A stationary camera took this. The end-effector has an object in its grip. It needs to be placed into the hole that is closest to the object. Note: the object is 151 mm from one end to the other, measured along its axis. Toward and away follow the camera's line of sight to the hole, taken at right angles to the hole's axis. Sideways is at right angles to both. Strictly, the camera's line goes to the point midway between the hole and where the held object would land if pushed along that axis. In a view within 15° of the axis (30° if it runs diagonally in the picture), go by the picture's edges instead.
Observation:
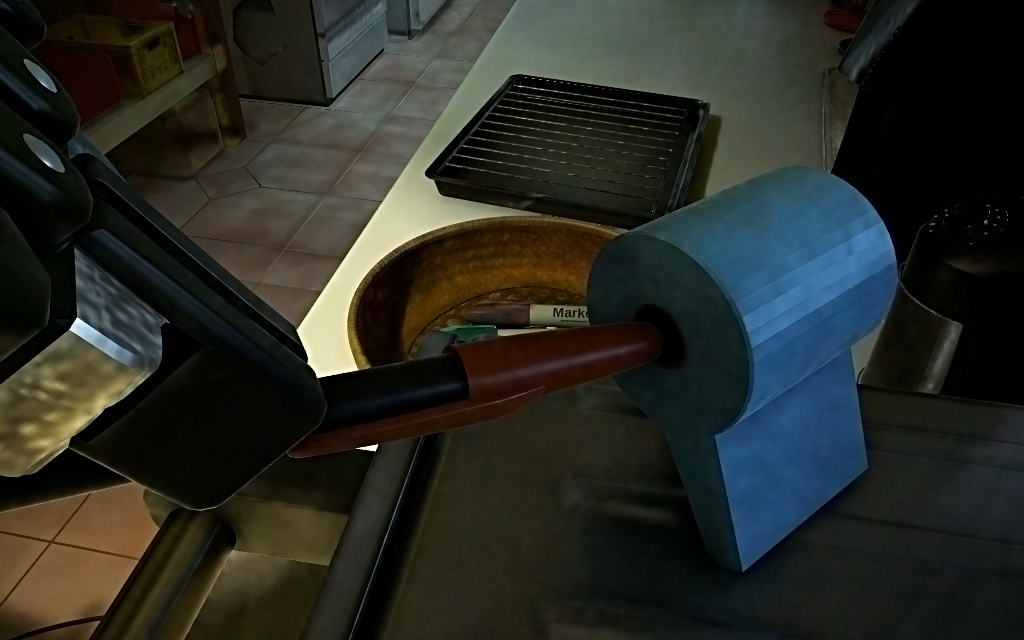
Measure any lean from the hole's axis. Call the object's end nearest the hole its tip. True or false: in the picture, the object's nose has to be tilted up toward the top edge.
True
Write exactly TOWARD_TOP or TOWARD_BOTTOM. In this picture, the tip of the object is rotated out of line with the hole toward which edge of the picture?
TOWARD_BOTTOM
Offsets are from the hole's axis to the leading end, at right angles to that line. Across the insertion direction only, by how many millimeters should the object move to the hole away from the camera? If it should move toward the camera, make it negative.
+1.7 mm
